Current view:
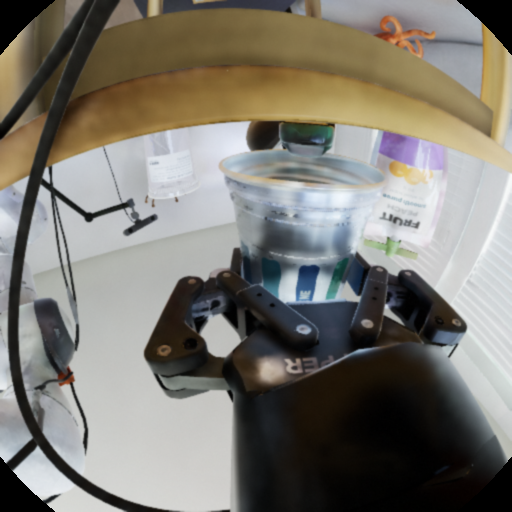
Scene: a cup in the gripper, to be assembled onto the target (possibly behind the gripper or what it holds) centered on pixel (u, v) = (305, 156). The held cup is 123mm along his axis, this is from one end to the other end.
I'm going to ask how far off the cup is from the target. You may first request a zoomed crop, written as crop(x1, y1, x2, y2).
crop(160, 40, 410, 290)
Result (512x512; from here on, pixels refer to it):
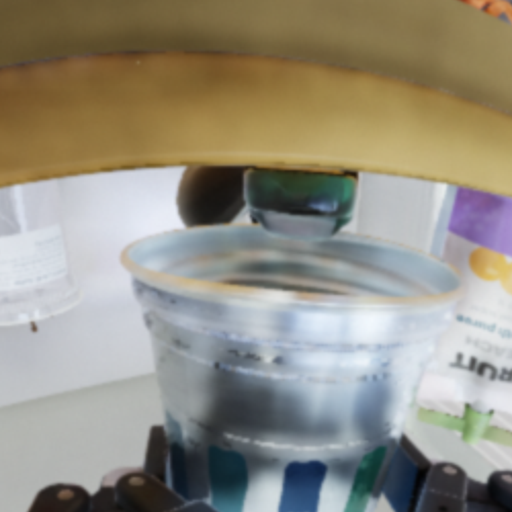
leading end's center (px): (295, 246)
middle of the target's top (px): (298, 238)
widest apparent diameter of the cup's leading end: 351 px
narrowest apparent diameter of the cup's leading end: 69 px
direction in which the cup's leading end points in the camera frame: [-0.01, -0.82, -0.58]
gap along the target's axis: 2.1 mm
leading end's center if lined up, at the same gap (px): (298, 245)
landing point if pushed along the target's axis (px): (296, 239)

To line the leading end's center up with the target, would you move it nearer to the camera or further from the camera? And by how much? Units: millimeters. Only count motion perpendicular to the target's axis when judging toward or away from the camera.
Can't tell exactly from this view: probably between 9.0 mm nearer and 5.0 mm further. A closer look or another angle would help.

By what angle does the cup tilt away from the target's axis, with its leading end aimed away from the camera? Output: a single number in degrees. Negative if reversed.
1
